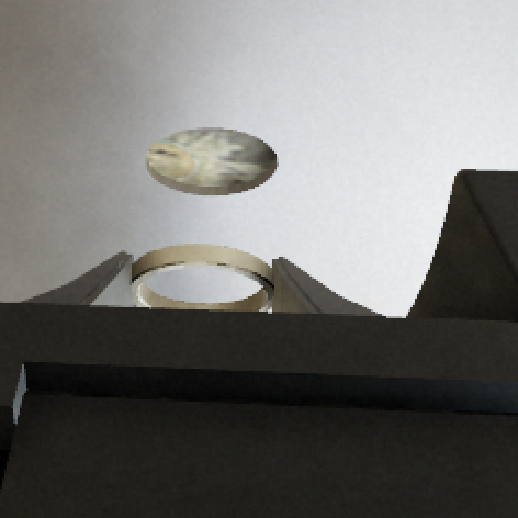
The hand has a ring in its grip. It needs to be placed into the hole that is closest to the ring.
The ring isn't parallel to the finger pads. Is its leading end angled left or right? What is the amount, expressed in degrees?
Hard to tell from this view: somewhere between 6° left and 26° right. I'd look again from closer, or from another side.
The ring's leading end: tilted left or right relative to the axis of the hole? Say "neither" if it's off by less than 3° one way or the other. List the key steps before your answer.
Leading end at [202, 277]
10 mm back along its center line: [202, 336]
If it were straight, that would be at [202, 336]
The difference has a component of 0.8 px left
At about 5.15 px/mm, that's 0.8 / 5.15 = 0.2 mm
Its back end leans asin(0.2 / 10) = 1° that way, so its leading end points right
So: neither
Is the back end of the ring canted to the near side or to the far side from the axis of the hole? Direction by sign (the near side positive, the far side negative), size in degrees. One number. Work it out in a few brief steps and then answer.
If it were straight, the ring would be seen about 70° from end-on
It's seen about 69° from end-on
Its back end leans 70 - 69 = 1° to the near side, so its leading end points to the far side
So: 1
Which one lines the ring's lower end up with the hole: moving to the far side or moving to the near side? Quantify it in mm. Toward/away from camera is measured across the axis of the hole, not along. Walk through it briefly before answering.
Leading end at [202, 277], hole at [211, 163]
Gap along the axis ≈ 21.5 mm
Pushed straight in, it lands at [200, 171]
Its miss has a component of 7.9 px to the far side
Scale that way ≈ 2.2 px/mm
Offset = 7.9 / 2.2 = 3.6 mm
So: 3.6 mm to the near side
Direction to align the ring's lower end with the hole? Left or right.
Right
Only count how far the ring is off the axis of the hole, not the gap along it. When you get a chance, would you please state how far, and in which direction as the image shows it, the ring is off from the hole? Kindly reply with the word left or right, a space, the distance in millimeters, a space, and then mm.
left 2.4 mm
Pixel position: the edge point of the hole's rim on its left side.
[144, 163]
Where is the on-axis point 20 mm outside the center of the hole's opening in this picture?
[213, 262]
